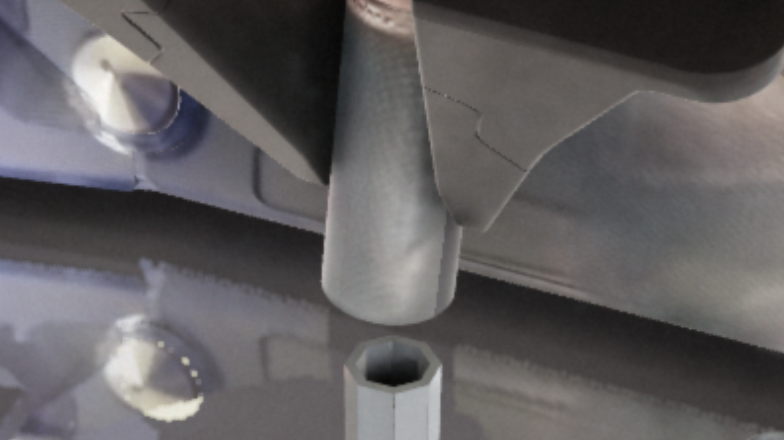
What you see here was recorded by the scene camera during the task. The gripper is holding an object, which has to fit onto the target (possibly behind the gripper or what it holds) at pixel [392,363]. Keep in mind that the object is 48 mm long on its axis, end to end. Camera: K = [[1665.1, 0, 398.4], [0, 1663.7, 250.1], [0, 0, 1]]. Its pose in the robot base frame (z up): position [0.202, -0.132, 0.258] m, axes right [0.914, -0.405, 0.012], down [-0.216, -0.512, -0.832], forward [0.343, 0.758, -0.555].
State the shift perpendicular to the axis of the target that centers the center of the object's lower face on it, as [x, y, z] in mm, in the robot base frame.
[1.4, 1.3, 0.0]
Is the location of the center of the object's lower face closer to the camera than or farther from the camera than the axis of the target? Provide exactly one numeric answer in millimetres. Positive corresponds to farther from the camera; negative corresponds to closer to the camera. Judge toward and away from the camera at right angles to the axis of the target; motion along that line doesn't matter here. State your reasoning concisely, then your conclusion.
Leading end at (388, 283), target at (392, 363)
Gap along the axis ≈ 14.3 mm
Pushed straight on, it lands at (387, 371)
Its miss has a component of 8.1 px closer to the camera
Scale that way ≈ 4.6 px/mm
Offset = 8.1 / 4.6 = 1.8 mm
Answer: -1.8
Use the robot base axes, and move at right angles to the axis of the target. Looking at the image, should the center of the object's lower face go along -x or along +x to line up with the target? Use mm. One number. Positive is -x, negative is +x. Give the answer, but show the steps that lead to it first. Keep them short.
Move right ≈ 0.7 mm, along [0.91, -0.41, 0.00]
Move farther from the camera ≈ 1.8 mm, along [0.41, 0.91, 0.00]
x: 0.7 × 0.91 + 1.8 × 0.41 = 1.4 mm
Answer: -1.4
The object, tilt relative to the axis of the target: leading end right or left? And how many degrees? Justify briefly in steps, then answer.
Leading end at (388, 283)
30 mm back along its center line: (409, 80)
If it were straight, that would be at (390, 74)
The difference has a component of 19.7 px right
At about 8.49 px/mm, that's 19.7 / 8.49 = 2.3 mm
Its rear end leans asin(2.3 / 30) = 4° that way, so its leading end points left
Answer: Left, 4°
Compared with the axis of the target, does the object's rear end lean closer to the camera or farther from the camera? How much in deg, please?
Closer, 2°
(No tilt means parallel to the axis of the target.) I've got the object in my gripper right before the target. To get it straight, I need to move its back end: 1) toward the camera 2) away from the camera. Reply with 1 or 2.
2
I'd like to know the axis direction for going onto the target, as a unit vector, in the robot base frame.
[0.00, 0.00, -1.00]
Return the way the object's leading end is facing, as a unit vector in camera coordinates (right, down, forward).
[-0.09, 0.81, 0.58]
